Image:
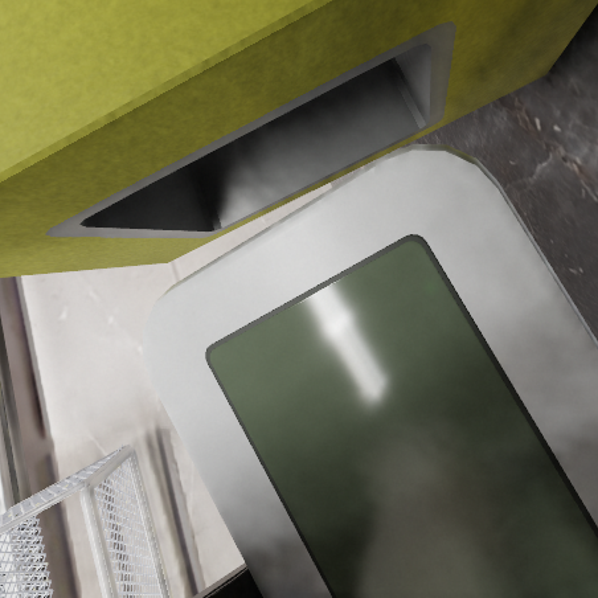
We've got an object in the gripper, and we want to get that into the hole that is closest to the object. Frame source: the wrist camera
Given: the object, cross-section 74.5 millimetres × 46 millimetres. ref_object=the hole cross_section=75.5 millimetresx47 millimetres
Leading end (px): [308, 209]
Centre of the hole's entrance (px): [290, 163]
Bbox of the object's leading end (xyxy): [141, 135, 420, 303]
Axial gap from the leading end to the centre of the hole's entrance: 12.4 mm
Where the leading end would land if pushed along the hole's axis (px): [289, 164]
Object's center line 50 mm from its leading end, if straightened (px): [401, 433]
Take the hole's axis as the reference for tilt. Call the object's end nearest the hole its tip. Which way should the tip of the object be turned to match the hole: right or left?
Right
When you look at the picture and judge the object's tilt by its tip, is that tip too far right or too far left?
The tip is too far left.
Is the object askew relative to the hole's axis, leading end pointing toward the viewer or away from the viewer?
Toward
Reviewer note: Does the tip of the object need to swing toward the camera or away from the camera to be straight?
The tip needs to swing 9° away from the camera.
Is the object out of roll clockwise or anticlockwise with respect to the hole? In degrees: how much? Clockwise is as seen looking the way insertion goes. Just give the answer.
Anticlockwise, 6°
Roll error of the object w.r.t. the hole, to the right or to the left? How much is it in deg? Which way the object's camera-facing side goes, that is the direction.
Left, 6°
